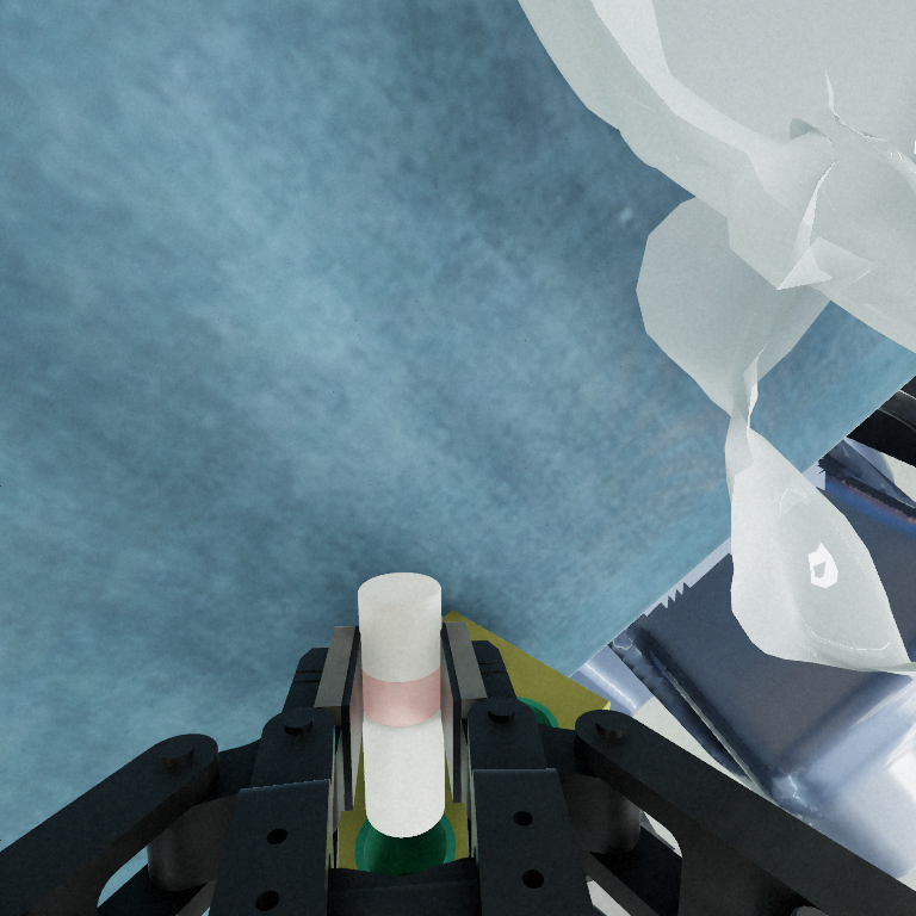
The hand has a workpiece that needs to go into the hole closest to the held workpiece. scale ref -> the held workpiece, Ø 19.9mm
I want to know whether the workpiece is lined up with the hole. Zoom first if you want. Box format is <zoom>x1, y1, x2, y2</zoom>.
<zoom>140, 420, 630, 910</zoom>
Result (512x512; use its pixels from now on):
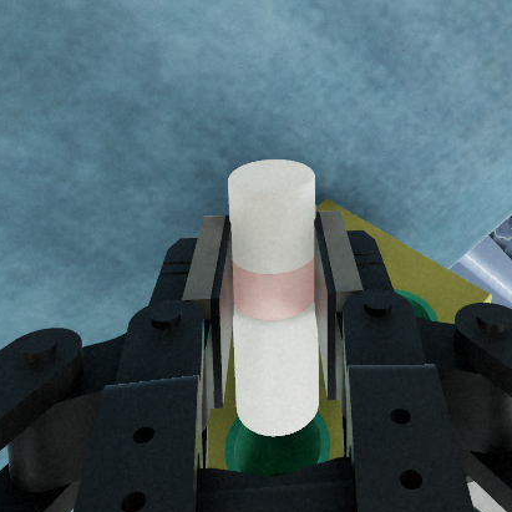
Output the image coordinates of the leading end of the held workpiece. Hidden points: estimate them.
[278, 405]
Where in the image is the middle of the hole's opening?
[277, 444]
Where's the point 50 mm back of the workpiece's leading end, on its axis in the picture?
[272, 215]
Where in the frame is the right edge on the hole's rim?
[321, 439]
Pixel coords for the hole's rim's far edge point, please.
[276, 403]
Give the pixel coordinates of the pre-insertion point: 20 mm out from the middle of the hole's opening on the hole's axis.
[275, 390]
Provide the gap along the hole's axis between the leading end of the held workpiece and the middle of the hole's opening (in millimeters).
14.2 mm
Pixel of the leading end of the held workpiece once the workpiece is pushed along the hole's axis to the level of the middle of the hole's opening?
[279, 443]
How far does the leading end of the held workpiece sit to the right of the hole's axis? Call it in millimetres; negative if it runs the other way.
0.4
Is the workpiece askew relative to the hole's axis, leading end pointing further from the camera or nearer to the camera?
Nearer
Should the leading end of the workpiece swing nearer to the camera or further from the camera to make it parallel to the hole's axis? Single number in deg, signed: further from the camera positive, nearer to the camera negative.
14
